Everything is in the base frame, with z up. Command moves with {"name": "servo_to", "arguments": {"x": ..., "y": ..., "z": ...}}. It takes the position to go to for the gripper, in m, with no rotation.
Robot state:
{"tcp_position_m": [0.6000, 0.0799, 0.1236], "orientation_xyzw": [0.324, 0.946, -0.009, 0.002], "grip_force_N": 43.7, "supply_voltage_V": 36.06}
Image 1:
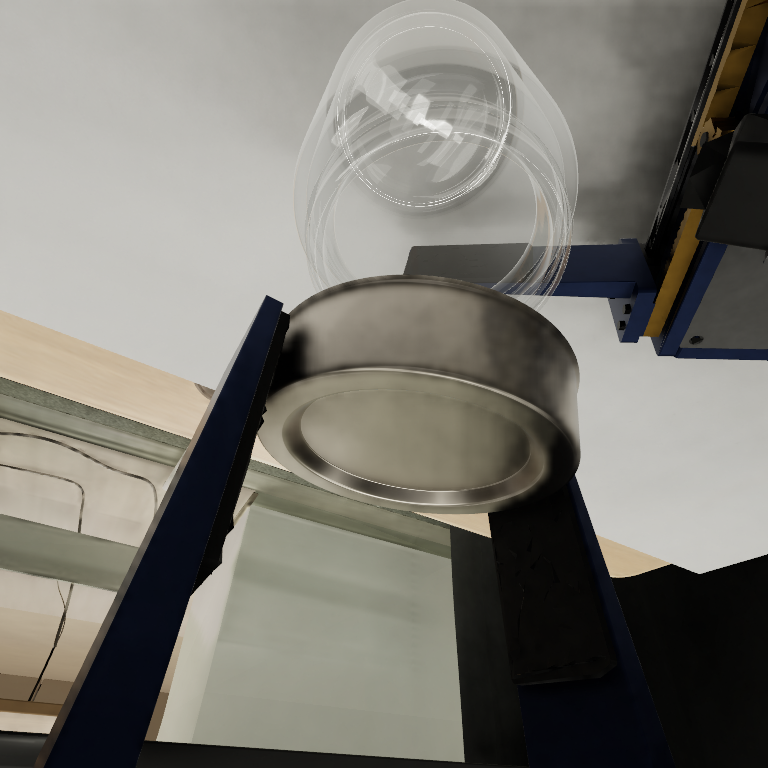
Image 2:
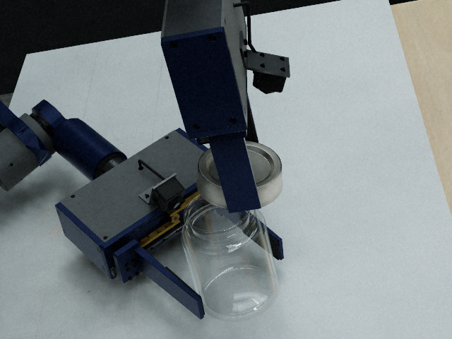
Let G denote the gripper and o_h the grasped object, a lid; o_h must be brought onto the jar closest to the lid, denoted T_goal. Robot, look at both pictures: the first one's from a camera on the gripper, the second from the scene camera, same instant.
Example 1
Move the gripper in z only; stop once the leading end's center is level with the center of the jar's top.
{"name": "servo_to", "arguments": {"x": 0.6000, "y": 0.0799, "z": 0.1079}}
